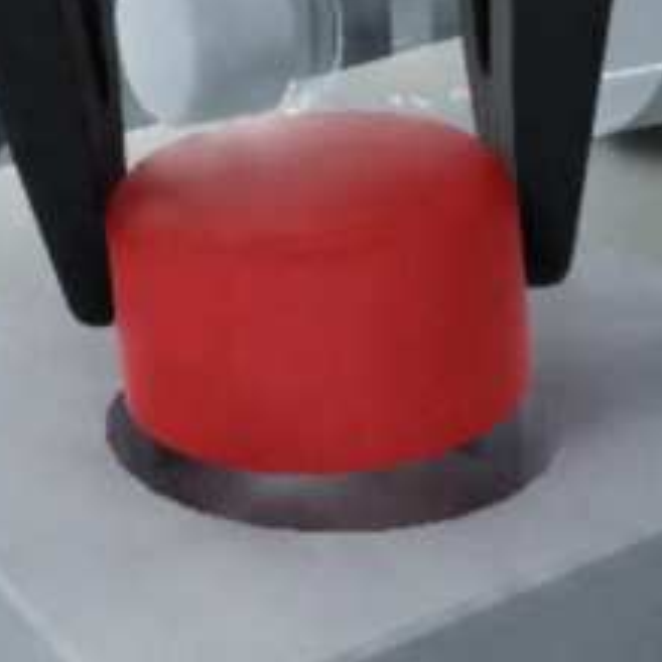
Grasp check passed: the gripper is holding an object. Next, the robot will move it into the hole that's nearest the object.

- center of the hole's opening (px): [329, 414]
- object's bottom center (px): [324, 369]
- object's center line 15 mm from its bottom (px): [304, 178]
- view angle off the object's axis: 64°
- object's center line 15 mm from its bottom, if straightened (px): [316, 175]
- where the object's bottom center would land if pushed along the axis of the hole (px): [326, 410]

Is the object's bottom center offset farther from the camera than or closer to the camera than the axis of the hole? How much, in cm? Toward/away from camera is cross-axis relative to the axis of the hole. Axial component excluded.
farther, 0.06 cm

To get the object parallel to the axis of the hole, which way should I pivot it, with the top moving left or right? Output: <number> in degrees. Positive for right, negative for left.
3

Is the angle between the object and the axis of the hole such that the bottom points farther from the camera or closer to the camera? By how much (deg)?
farther, 2°

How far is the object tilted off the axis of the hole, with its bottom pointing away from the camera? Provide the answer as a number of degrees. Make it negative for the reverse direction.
2
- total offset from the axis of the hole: 0.06 cm
